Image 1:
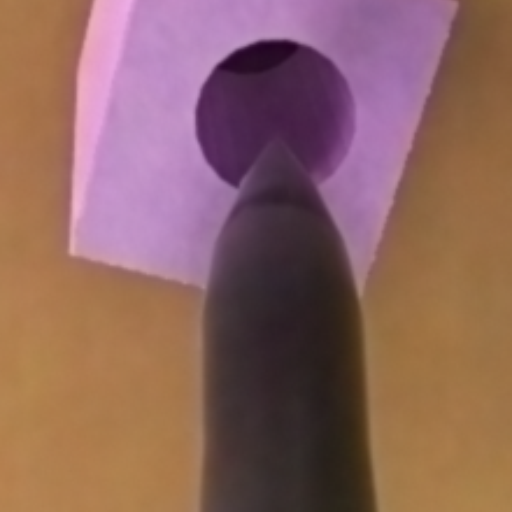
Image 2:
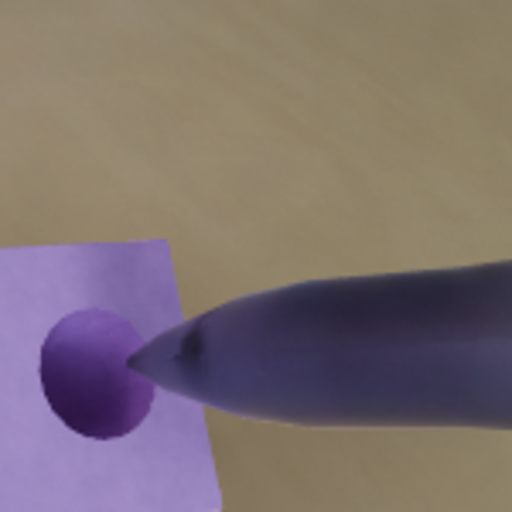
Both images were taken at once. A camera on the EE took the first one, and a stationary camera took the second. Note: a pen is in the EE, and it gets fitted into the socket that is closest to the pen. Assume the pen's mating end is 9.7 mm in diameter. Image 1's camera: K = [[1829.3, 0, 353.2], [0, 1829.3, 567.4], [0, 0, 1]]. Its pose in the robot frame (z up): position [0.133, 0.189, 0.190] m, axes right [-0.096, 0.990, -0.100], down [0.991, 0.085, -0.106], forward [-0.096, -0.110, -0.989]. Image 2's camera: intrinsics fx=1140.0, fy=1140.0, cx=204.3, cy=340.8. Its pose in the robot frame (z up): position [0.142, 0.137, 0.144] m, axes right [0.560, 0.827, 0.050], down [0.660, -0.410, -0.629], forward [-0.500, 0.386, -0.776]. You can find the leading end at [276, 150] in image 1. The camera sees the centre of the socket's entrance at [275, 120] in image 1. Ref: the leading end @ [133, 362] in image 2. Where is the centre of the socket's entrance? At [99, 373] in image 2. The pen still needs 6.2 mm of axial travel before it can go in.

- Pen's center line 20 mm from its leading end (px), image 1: [282, 307]
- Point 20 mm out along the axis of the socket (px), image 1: [301, 218]
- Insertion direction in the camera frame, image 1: [-0.12, -0.51, 0.85]
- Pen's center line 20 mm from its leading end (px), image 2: [293, 355]
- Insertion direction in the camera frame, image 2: [-0.57, 0.21, 0.79]
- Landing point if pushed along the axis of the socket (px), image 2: [96, 376]
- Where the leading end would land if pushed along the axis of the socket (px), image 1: [269, 122]
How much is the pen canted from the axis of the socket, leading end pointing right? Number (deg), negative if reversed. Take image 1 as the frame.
+6
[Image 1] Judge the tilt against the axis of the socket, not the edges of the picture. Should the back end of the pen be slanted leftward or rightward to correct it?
It should be slanted rightward.
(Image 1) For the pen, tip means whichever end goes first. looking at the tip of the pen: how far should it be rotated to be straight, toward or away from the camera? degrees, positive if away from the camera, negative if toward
+8°
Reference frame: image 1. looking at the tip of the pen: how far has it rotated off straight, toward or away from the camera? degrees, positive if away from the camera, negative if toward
-8°
